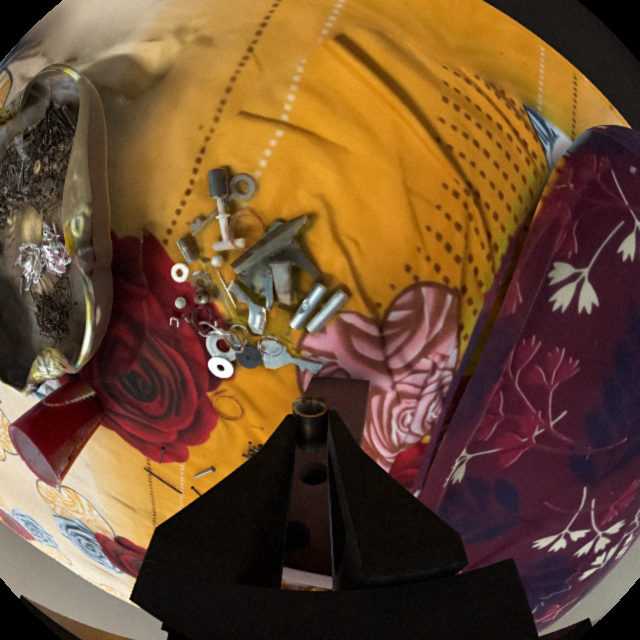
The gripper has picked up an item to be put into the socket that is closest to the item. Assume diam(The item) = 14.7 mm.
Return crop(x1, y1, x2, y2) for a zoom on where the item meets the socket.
crop(240, 390, 390, 540)
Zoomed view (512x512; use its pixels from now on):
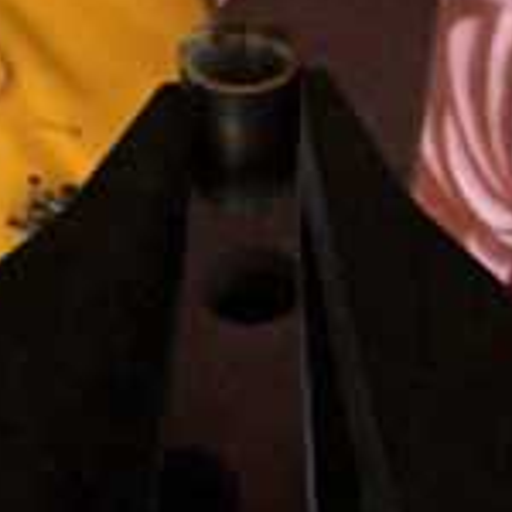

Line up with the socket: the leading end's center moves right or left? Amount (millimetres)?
0.0 mm

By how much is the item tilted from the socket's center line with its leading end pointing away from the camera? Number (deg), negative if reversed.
+2

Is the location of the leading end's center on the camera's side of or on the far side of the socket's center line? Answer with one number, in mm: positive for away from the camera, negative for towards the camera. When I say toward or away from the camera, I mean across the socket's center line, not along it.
-4.8
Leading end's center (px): [244, 171]
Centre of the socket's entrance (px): [251, 282]
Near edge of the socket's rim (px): [254, 323]
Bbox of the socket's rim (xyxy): [198, 245, 304, 323]
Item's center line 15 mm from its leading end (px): [242, 84]
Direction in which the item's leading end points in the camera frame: [0.00, 0.93, 0.37]
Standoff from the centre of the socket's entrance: 29.0 mm
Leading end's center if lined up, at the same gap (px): [243, 146]
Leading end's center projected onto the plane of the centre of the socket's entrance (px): [253, 307]
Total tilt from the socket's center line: 2 deg
